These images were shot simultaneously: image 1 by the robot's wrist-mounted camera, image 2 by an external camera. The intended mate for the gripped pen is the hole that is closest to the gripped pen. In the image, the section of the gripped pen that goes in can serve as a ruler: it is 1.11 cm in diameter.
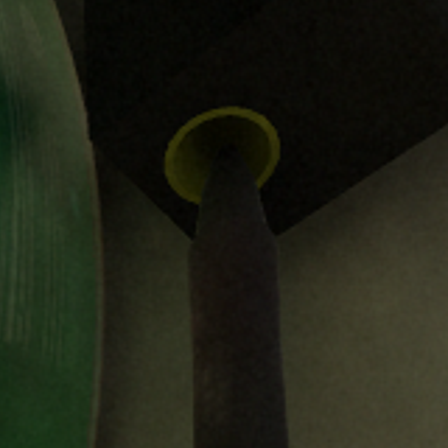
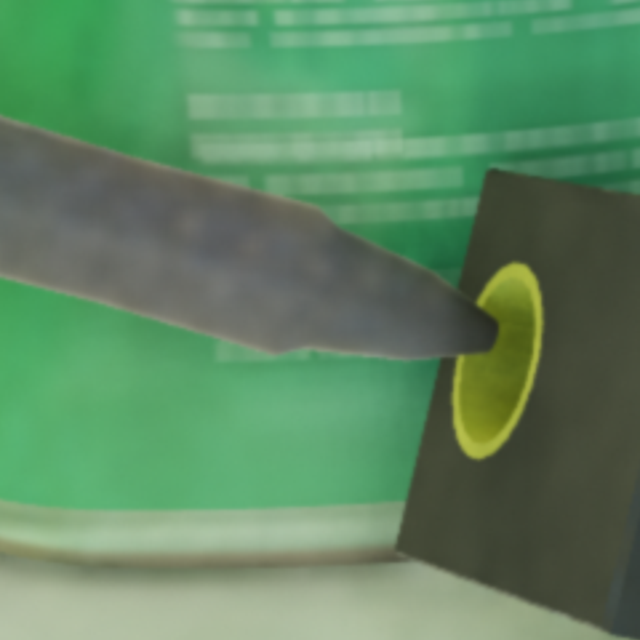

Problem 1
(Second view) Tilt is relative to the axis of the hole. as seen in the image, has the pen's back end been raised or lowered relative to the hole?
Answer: it's been raised.

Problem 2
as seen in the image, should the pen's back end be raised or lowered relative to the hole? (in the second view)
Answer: it should be lowered.

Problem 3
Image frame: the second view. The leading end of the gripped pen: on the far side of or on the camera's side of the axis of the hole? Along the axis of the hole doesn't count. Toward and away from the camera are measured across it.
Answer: Camera's side

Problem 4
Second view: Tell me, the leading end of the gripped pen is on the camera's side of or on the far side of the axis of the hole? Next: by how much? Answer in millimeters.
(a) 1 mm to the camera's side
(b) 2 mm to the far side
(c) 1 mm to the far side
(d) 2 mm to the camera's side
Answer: d
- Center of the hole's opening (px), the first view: (221, 158)
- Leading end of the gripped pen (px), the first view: (227, 152)
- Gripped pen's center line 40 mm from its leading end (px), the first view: (239, 422)
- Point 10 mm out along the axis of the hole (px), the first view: (225, 223)
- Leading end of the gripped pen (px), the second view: (490, 335)
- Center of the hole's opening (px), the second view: (496, 360)
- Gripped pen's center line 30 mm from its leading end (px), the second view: (111, 229)
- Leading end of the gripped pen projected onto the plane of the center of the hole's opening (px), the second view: (512, 340)
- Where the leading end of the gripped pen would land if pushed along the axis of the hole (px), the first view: (226, 140)
